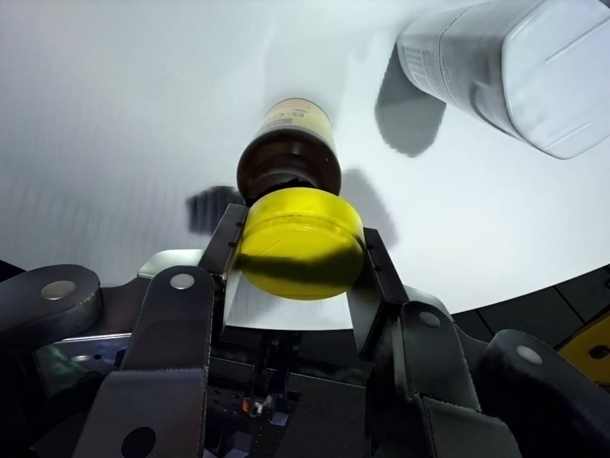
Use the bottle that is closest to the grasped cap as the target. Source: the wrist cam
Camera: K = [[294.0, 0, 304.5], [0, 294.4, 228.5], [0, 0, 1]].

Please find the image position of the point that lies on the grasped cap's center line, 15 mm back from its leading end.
(300, 269)
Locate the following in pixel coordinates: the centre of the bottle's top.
(284, 209)
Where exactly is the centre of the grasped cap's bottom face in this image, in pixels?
(303, 233)
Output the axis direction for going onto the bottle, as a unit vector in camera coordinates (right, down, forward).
[0.02, -0.55, 0.84]
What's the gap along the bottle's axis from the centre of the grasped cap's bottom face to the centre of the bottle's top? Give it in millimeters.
19 mm
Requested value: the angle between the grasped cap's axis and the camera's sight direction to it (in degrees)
48.1°
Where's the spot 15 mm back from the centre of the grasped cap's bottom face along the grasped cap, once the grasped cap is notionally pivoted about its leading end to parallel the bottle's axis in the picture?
(302, 261)
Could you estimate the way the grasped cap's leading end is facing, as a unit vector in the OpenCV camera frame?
[0.07, -0.73, 0.68]
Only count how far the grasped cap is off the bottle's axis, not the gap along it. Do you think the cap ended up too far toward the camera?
Yes
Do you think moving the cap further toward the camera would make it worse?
Yes
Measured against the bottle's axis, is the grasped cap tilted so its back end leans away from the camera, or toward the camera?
away
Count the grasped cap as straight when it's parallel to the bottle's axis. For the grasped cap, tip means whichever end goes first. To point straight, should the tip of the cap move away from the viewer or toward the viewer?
away
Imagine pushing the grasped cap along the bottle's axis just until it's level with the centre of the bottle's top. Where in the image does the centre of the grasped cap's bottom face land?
(304, 205)
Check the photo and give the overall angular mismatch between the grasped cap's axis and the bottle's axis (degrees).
14.1°
